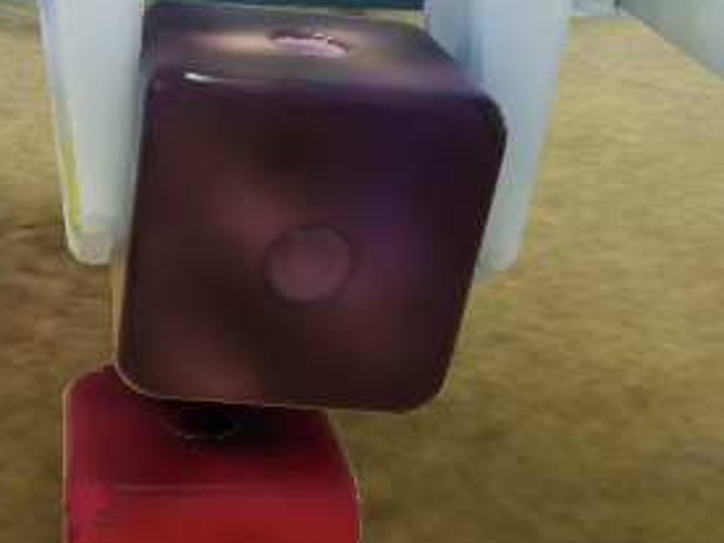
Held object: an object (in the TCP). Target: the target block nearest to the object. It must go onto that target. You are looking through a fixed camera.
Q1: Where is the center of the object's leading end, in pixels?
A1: (259, 336)
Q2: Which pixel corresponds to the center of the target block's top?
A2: (201, 417)
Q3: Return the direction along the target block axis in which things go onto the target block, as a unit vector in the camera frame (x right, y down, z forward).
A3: [-0.02, 0.92, 0.39]
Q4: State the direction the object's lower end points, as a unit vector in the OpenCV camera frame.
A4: [-0.11, 0.90, 0.43]
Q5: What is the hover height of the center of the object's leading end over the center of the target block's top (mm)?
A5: 9.2
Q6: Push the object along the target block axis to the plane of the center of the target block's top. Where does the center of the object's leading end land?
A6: (255, 404)
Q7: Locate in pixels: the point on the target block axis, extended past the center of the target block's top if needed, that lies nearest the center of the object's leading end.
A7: (204, 348)
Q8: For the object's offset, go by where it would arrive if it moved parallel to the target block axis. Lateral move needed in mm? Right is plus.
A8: -6.3 mm
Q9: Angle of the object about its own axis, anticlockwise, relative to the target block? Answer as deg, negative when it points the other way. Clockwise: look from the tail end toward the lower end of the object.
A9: -1
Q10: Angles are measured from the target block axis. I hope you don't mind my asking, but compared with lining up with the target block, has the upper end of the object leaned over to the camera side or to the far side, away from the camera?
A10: Camera side
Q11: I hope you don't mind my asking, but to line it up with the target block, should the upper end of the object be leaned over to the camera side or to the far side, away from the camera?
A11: Far side
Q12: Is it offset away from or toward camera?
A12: Away
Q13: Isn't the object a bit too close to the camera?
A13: No
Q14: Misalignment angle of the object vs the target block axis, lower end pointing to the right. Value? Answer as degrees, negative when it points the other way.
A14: -5
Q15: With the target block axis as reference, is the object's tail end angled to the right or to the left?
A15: Right
